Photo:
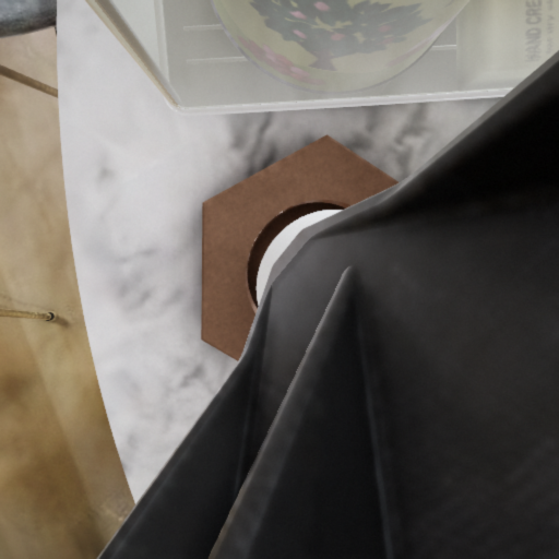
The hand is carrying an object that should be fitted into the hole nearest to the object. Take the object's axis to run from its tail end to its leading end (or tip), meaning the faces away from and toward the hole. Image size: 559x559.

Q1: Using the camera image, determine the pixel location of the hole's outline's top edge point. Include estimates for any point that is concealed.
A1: [321, 199]
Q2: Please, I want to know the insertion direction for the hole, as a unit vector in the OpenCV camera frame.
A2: [-0.03, -0.12, 0.99]
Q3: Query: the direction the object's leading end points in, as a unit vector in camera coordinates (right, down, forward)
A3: [-0.23, -0.23, 0.94]
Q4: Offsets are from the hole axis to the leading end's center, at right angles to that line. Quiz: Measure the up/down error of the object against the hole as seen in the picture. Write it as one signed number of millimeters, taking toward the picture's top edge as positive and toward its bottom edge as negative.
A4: -0.8 mm
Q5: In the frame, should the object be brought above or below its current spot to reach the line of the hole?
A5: Above
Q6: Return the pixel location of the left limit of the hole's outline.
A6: [245, 276]
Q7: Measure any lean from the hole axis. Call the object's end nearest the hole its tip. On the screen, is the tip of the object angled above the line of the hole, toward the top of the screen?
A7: Yes
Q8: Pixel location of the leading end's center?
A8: [327, 283]
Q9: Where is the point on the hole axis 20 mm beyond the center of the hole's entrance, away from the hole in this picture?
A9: [330, 284]
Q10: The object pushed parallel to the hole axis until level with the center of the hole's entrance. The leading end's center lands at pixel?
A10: [321, 278]
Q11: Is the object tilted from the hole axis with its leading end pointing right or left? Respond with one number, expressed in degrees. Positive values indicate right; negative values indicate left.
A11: -12
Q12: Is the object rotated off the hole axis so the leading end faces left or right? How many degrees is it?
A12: Left, 12°
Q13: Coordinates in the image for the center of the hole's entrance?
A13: [320, 276]
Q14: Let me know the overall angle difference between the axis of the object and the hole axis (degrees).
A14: 14°
